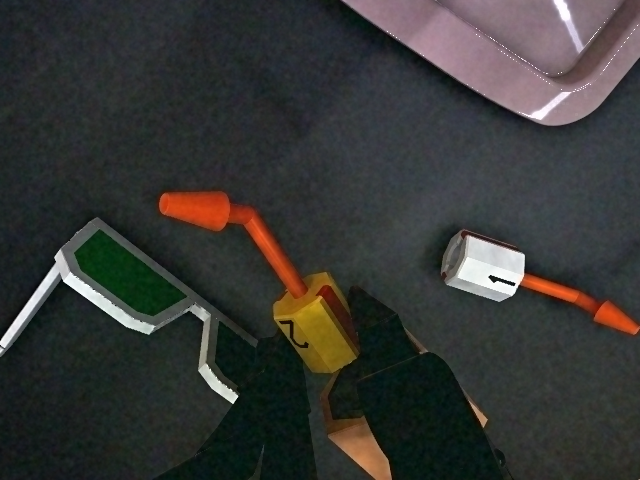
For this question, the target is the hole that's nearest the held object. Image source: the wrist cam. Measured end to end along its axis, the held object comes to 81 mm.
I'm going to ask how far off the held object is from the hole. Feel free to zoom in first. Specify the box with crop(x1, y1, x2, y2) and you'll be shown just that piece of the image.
crop(110, 110, 480, 480)
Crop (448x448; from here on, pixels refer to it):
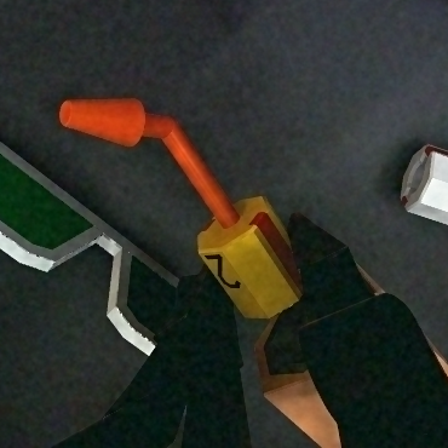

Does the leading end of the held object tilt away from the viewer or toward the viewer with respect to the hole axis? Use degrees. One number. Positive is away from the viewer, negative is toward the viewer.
+7

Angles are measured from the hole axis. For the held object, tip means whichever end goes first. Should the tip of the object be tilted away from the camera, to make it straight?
No

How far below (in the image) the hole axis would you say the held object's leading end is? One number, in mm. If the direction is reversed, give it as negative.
-0.1

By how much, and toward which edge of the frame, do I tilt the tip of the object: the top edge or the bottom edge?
10° toward the top edge

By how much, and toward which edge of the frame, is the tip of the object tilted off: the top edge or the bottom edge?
10° toward the bottom edge

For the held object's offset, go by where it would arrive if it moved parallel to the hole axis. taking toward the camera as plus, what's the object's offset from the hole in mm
-2.0 mm

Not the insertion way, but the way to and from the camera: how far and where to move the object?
2.0 mm closer to the camera
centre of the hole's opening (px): (309, 321)
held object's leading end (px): (277, 289)
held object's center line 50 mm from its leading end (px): (188, 157)
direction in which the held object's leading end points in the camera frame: [0.51, 0.80, 0.31]

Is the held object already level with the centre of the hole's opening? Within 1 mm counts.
no
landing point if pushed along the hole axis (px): (307, 318)
